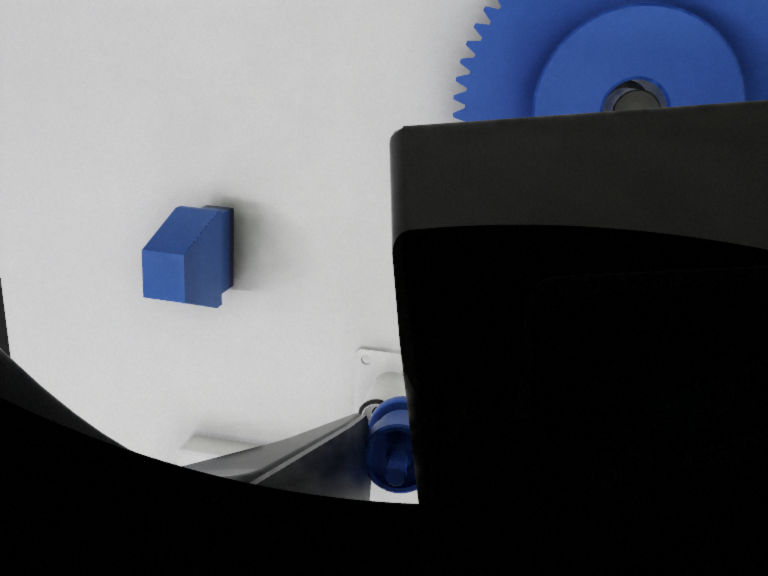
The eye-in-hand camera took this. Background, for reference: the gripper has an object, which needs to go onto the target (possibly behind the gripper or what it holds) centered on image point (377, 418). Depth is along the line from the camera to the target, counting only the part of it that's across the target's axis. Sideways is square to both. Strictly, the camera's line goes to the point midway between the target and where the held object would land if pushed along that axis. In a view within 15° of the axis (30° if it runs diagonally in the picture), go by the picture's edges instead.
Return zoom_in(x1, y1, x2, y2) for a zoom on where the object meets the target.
zoom_in(320, 340, 470, 490)
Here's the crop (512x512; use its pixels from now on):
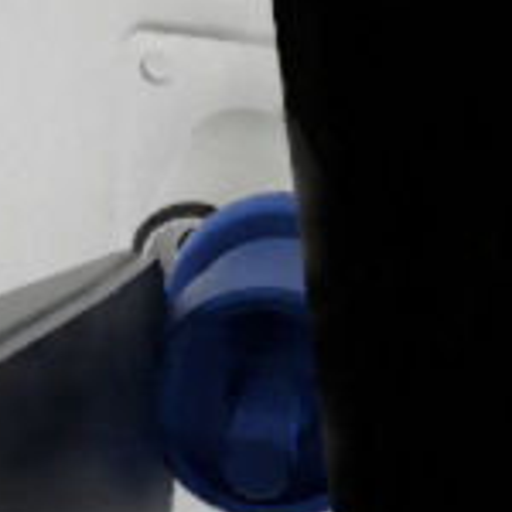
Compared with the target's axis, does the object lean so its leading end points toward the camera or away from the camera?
Away
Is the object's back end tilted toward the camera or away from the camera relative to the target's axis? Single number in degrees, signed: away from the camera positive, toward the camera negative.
-9.1
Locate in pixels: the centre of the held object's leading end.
(287, 305)
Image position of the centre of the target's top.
(195, 269)
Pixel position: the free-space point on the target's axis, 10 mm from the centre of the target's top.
(157, 350)
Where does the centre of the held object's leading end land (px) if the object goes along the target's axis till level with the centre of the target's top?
(291, 296)
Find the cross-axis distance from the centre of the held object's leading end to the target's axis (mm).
6 mm
